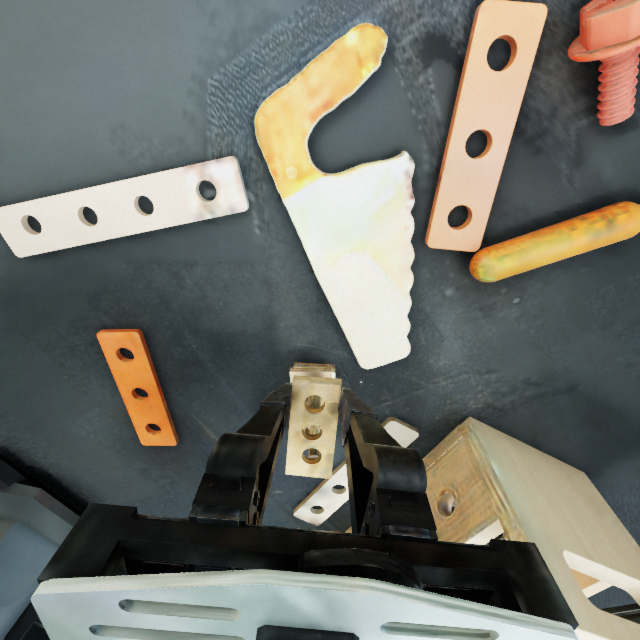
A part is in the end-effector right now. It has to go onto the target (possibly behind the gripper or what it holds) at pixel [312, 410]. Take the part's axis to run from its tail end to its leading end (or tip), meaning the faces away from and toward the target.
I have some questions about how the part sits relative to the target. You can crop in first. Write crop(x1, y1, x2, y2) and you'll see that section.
crop(200, 280, 420, 500)
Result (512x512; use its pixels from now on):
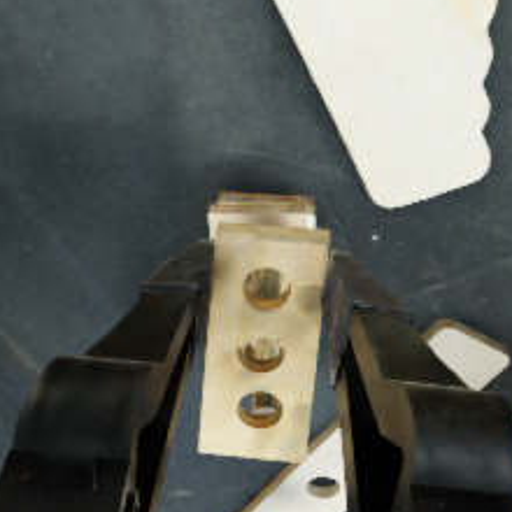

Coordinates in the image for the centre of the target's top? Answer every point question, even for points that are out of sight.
(262, 304)

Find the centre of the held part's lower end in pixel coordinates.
(260, 341)

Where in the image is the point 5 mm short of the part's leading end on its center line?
(260, 353)

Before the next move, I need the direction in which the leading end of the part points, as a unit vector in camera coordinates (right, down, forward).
[0.02, -0.34, 0.94]

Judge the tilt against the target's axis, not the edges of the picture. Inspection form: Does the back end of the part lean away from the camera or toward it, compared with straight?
The back end leans 8.5° toward the camera.

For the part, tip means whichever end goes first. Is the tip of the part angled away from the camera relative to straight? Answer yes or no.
yes

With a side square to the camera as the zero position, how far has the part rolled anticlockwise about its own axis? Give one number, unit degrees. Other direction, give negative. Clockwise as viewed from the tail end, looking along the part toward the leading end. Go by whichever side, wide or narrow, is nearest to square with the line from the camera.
-0.7

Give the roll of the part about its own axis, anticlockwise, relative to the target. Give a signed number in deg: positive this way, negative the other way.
-5.9

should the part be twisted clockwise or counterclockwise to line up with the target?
counterclockwise

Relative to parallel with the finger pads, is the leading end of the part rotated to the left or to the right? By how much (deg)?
Can't tell exactly from this view: somewhere between 24.0° left and 4.0° right. I'd look again from closer, or from another side.

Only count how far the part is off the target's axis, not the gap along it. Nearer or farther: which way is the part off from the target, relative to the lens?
Nearer

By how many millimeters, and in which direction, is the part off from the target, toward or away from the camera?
14 mm toward the camera
